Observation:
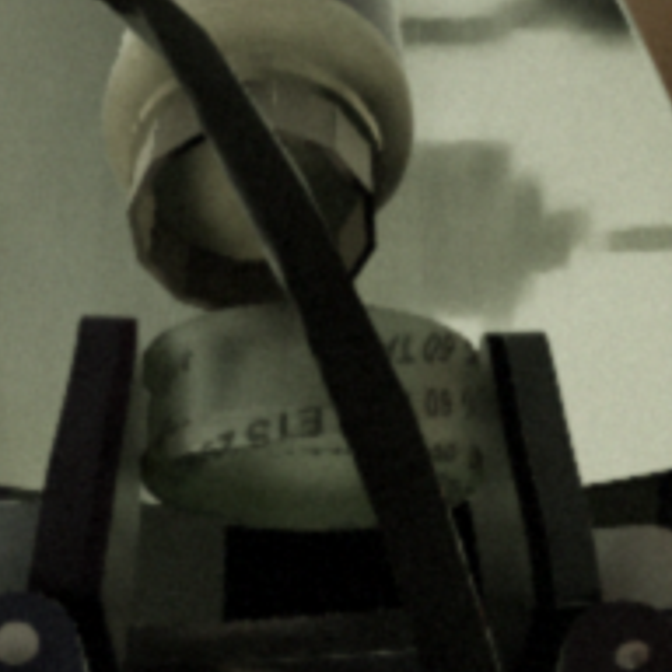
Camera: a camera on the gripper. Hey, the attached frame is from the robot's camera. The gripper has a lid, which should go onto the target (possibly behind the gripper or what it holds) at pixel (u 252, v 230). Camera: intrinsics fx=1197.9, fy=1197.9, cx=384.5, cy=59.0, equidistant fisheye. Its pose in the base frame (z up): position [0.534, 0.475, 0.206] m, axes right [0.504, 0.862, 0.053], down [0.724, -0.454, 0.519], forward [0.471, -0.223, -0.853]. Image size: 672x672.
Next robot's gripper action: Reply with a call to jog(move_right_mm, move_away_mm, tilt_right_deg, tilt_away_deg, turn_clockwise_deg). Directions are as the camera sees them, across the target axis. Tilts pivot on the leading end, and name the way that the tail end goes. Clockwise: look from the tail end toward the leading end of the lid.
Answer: jog(-7.8, -0.3, -1, -23, 0)

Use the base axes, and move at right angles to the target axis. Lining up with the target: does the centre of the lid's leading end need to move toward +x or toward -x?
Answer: -x

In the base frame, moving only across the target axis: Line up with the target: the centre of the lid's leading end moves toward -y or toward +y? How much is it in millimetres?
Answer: -y, 6.2 mm

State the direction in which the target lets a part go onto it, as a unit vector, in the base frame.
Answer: [0.00, 0.00, -1.00]

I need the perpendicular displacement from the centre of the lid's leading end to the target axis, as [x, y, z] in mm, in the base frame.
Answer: [-4.6, -6.2, 0.0]

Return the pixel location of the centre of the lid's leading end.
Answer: [311, 370]

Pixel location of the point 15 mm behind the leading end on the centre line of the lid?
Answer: [311, 492]

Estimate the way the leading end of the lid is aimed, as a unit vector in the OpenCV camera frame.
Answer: [-0.03, -0.81, 0.59]

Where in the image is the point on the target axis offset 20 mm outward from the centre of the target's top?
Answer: [246, 335]

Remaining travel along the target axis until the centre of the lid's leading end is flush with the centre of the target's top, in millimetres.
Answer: 25.3 mm

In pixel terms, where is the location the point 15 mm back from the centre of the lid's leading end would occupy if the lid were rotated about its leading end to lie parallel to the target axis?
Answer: [312, 468]

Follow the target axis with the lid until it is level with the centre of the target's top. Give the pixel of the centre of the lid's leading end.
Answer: [310, 234]
